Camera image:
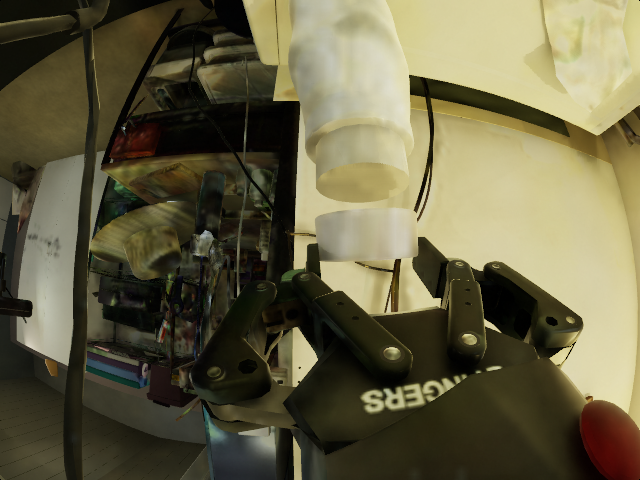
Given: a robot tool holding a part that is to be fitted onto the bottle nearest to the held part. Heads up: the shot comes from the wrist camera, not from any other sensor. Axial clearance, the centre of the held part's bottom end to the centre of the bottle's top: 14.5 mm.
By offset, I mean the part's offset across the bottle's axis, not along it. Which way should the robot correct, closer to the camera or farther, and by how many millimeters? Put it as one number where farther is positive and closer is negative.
-11.2 mm
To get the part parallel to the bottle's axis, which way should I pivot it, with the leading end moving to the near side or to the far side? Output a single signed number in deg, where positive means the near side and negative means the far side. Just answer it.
-12
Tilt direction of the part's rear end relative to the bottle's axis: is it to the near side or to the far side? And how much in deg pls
12° to the far side
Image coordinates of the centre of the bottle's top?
(363, 185)
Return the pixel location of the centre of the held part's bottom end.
(365, 215)
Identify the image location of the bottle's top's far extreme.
(364, 202)
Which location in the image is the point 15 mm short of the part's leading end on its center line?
(367, 239)
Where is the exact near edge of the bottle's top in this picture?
(361, 162)
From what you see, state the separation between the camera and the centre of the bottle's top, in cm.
16.3 cm
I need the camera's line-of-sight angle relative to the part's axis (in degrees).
83
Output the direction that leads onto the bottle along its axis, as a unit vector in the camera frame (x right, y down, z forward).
[-0.01, -0.97, 0.24]
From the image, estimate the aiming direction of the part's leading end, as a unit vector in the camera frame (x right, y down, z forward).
[-0.05, -1.00, 0.04]
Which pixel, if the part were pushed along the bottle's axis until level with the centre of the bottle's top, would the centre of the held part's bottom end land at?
(364, 193)
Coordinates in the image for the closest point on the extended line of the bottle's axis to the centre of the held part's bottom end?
(364, 208)
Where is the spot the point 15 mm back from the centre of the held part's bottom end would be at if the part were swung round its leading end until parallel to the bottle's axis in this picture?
(366, 239)
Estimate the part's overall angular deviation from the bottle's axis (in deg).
12
